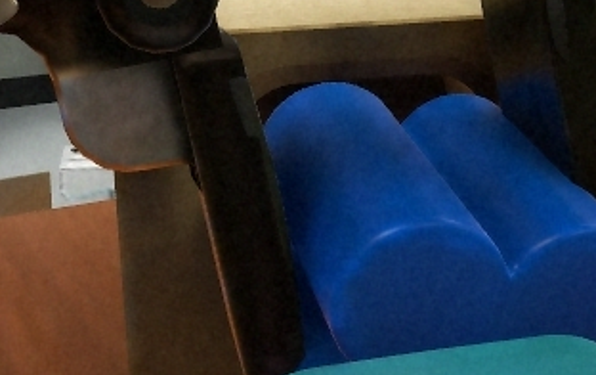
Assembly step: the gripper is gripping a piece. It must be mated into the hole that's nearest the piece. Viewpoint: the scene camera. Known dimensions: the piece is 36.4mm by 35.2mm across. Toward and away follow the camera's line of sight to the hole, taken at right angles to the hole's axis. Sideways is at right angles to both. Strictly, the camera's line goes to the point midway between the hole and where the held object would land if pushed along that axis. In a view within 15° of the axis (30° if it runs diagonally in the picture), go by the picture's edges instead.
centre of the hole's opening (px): (365, 201)
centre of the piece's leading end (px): (377, 207)
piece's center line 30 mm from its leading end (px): (453, 326)
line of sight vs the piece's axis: 31°
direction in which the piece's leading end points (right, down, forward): [-0.32, -0.31, 0.90]
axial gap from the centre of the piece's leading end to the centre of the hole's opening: 0.80 cm
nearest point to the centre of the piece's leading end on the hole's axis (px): (376, 219)
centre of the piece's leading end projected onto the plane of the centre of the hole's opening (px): (366, 189)
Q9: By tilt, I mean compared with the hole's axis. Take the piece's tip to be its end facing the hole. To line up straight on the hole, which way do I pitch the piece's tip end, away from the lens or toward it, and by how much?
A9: Away from the lens, 10°
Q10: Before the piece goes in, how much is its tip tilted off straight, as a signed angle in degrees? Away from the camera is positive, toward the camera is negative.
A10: -10°
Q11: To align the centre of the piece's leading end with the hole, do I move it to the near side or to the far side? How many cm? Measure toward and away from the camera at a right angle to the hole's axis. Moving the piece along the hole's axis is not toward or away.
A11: far side, 0.14 cm
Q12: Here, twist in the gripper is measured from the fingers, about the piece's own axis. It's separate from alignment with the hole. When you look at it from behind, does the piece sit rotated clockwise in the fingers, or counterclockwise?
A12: clockwise
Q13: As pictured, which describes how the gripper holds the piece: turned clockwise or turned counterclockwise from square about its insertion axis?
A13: It's held turned clockwise from square.
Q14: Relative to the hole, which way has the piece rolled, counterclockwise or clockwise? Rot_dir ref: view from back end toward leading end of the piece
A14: clockwise
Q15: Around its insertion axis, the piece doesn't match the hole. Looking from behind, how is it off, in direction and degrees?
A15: Clockwise by 11°
